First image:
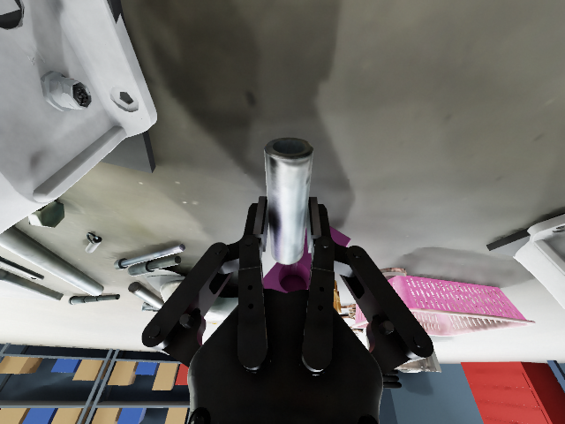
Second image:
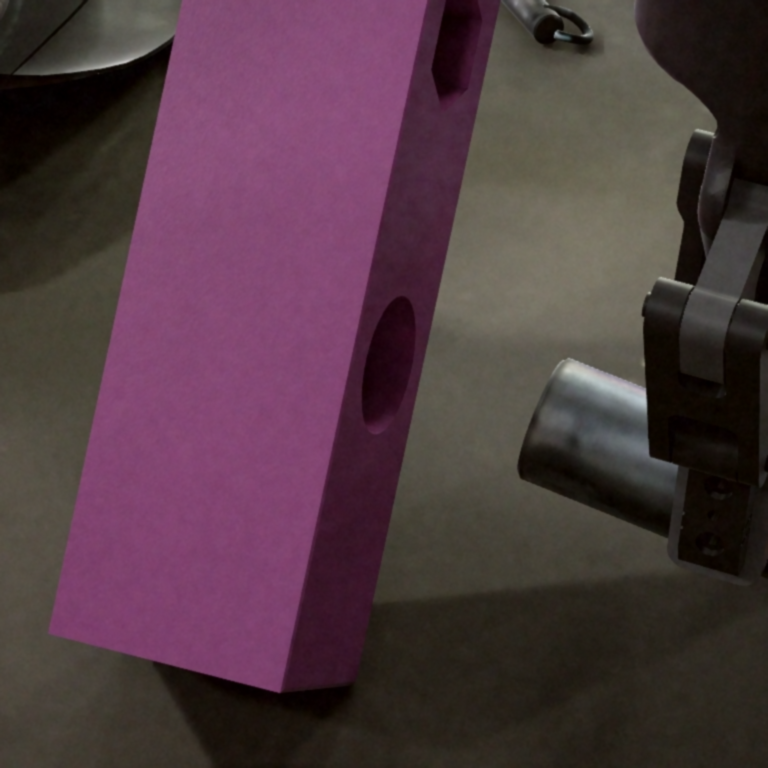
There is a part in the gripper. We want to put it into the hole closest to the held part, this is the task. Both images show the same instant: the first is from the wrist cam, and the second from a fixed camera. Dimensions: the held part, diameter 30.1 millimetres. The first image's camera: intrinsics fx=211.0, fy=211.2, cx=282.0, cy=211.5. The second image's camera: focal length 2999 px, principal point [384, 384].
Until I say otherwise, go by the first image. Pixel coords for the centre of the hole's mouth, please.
[294, 277]
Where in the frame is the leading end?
[286, 251]
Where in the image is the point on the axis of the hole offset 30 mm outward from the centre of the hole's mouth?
[295, 265]
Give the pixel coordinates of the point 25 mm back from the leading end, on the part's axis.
[287, 232]
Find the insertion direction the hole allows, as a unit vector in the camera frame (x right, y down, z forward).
[0.00, 0.60, 0.80]
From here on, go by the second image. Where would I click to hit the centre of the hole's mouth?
[389, 365]
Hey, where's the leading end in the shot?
[541, 416]
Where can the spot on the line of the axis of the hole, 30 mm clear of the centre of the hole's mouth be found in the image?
[510, 391]
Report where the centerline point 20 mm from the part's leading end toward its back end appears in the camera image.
[620, 448]
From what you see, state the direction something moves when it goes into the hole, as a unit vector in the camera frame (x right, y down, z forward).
[-0.92, -0.20, 0.33]
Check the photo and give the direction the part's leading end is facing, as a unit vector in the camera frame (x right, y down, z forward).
[-0.91, -0.37, 0.19]
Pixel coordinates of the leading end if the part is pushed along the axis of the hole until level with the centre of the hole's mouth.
[404, 387]
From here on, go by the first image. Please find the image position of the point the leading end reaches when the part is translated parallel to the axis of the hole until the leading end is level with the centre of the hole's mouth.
[286, 266]
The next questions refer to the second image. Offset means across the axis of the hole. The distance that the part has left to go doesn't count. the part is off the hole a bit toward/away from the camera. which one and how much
away, 13.9 mm
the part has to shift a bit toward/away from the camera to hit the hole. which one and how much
toward, 13.9 mm
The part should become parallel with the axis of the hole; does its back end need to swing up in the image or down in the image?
Up
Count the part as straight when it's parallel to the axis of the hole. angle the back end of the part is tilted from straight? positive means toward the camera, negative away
-7.9°
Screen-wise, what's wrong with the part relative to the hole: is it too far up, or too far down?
It's too far down on the screen.
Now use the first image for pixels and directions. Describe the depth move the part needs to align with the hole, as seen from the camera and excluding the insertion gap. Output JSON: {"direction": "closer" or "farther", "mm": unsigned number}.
{"direction": "closer", "mm": 11.2}
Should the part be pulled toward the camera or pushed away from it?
pulled
